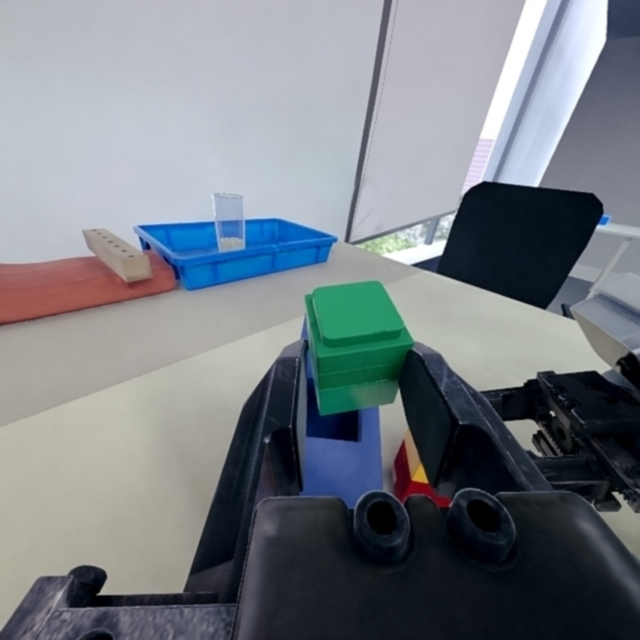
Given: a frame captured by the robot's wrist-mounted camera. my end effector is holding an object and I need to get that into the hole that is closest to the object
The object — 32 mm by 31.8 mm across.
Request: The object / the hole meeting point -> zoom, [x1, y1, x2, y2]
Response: [240, 270, 450, 480]
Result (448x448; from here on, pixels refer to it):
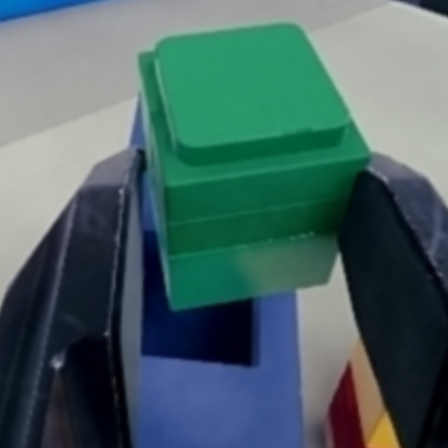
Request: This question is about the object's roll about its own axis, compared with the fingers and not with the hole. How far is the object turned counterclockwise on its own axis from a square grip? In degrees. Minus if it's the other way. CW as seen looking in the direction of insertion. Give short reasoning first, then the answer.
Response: Across its leading end, its midline runs from (158, 241) to (303, 218)
Square in the fingers, that would run from (157, 231) to (306, 227)
So it's rolled about 9° counterclockwise
Final answer: 9
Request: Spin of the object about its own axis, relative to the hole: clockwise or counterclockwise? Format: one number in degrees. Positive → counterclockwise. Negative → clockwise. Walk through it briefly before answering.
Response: Across its leading end, its midline runs from (158, 241) to (303, 218)
Matched to the hole, that would run from (157, 223) to (307, 235)
So it's rolled about 16° counterclockwise
Final answer: 16
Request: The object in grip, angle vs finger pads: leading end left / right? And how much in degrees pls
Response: 0 degrees
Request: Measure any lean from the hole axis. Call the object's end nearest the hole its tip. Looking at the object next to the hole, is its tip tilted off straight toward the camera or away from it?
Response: Its tip is tilted off toward the camera.
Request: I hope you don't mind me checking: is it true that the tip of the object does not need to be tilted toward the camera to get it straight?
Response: Yes
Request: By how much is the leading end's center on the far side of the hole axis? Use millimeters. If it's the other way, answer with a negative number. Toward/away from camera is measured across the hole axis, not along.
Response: 1.2
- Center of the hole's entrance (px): (194, 292)
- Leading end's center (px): (231, 229)
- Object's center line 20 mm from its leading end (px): (237, 169)
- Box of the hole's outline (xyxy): [118, 229, 260, 367]
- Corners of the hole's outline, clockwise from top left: (138, 229), (260, 239), (260, 367), (118, 353)
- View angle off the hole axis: 24 degrees
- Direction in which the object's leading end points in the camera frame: [0.02, 0.72, 0.69]
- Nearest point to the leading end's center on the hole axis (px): (193, 231)
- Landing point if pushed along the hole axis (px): (225, 290)
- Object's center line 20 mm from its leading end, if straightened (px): (237, 175)
